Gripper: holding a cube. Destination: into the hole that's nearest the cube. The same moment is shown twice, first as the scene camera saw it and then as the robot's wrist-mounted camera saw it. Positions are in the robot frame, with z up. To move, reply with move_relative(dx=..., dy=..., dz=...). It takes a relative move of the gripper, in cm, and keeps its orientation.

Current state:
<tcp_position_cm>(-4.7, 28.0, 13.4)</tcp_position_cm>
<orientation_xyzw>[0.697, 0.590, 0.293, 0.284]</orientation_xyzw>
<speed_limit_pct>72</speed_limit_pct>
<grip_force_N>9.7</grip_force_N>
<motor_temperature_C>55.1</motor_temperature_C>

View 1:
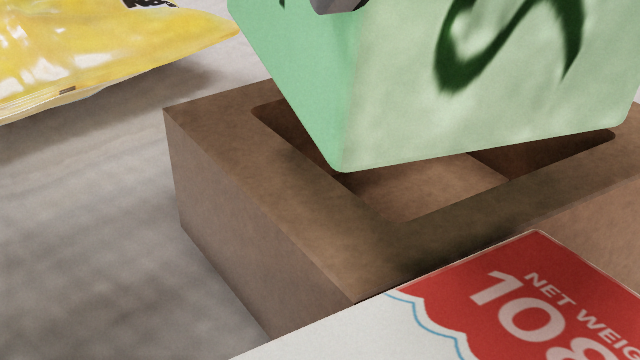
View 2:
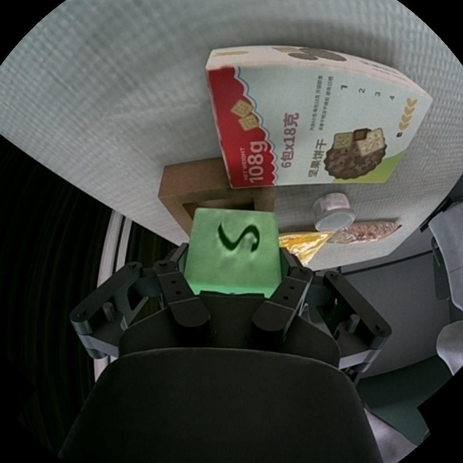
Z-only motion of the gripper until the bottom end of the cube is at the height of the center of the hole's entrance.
move_relative(dx=0.0, dy=0.0, dz=-2.5)
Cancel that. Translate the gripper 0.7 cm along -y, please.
move_relative(dx=0.0, dy=-0.7, dz=0.0)
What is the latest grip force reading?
9.7 N
